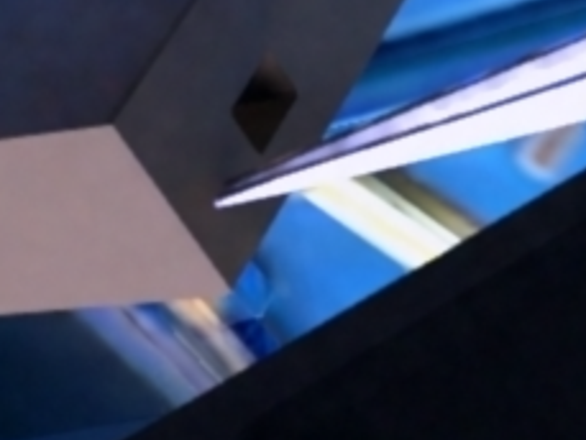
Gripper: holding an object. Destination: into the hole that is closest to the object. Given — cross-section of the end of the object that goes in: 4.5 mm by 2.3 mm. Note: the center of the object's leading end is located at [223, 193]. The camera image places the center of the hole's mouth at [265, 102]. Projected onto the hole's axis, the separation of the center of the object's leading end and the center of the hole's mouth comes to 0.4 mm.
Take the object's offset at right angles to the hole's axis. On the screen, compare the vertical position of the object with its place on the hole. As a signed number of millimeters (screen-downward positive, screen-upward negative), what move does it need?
-5.6 mm
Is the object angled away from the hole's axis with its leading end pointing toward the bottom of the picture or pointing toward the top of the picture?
Down
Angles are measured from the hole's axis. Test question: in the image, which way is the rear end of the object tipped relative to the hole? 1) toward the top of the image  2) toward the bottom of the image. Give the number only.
1
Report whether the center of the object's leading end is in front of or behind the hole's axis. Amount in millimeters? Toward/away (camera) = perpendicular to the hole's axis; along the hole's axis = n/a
In front, 5.8 mm
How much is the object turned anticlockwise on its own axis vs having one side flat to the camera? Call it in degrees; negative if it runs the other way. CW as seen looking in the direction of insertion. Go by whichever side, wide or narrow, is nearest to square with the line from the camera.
30
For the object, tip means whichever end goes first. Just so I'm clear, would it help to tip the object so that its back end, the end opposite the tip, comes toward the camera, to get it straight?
No
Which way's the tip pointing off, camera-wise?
Away from the camera.
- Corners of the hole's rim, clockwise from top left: [269, 48], [299, 93], [260, 157], [228, 111]
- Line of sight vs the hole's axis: 51 deg
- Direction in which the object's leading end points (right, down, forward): [-0.78, 0.26, 0.57]
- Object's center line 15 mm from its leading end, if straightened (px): [408, 173]
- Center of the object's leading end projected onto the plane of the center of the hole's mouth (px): [218, 193]
